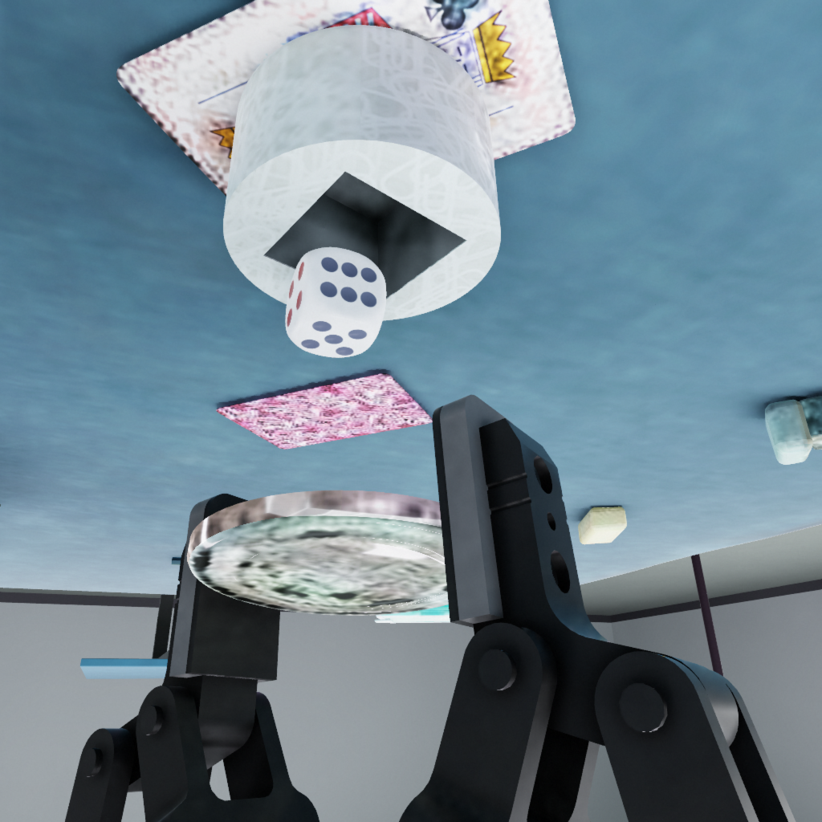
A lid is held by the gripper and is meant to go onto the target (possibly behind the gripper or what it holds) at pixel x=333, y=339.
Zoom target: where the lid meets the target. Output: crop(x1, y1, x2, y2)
crop(30, 190, 450, 610)
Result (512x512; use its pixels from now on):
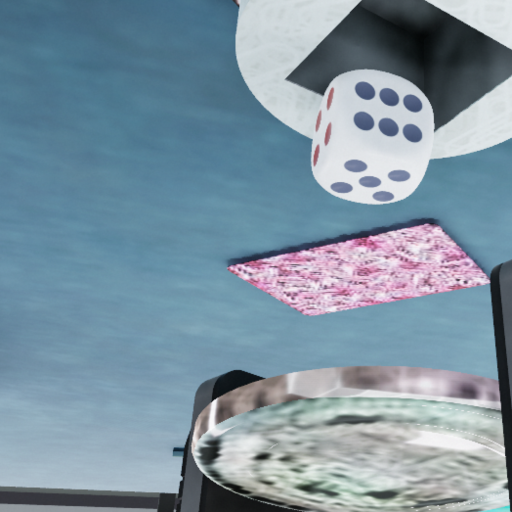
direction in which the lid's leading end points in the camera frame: [-0.01, -0.84, 0.53]
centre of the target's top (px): (369, 181)

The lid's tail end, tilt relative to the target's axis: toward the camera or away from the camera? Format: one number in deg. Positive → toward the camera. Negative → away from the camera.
8.1

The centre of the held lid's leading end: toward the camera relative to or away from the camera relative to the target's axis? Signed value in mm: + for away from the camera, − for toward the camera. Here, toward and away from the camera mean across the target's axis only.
9.3
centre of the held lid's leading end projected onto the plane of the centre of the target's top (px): (394, 208)

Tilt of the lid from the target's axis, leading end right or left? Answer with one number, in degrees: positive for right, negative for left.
1.2

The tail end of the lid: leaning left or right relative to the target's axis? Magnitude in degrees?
1.2° left

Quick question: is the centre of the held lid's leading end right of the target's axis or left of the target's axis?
right

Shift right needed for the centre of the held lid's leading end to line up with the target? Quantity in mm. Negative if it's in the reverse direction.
-4.6
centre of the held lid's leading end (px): (389, 446)
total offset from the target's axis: 10.4 mm
